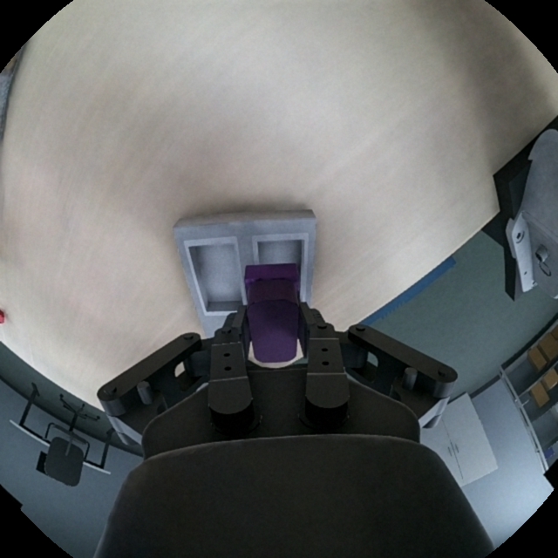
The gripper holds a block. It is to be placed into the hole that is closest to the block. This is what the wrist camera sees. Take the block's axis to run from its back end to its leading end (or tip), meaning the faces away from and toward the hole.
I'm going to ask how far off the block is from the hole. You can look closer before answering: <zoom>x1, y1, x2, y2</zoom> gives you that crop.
<zoom>170, 200, 320, 350</zoom>
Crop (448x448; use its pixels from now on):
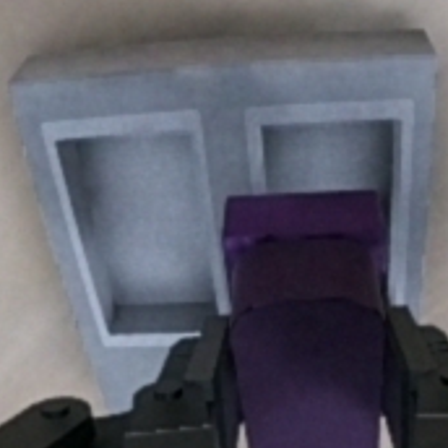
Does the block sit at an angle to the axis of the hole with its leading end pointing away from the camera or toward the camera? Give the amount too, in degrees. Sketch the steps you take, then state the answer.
If it were straight, the block would be seen about 42° from end-on
It's seen about 43° from end-on
Its back end leans 43 - 42 = 1° away from the camera, so its leading end points toward the camera
Final answer: toward, 1 degree
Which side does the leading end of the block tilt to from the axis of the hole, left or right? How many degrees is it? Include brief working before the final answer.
Leading end at (306, 302)
30 mm back along its center line: (311, 401)
If it were straight, that would be at (310, 399)
The difference has a component of 0.6 px right
At about 4.92 px/mm, that's 0.6 / 4.92 = 0.1 mm
Its back end leans asin(0.1 / 30) = 0° that way
Final answer: 0 degrees
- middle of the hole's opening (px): (332, 234)
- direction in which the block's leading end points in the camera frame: [-0.06, -0.61, 0.79]
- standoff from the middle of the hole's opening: 22.5 mm
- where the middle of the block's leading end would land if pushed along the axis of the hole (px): (303, 244)
